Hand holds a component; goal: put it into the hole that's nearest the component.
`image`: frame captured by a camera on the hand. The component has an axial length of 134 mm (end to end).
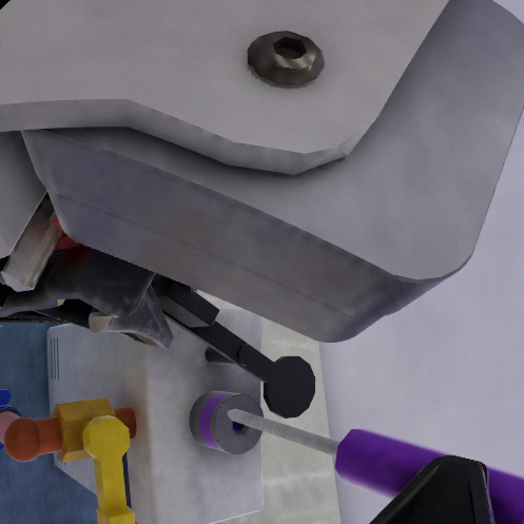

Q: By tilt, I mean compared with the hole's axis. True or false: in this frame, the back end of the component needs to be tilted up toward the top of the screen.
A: True
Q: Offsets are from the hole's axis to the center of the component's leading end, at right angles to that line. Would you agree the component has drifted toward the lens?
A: Yes
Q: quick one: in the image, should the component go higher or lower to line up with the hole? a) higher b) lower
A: b
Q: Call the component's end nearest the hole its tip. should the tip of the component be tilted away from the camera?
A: yes
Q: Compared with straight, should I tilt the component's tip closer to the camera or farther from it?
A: Farther from the camera.
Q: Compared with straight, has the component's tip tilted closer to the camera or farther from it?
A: Closer to the camera.
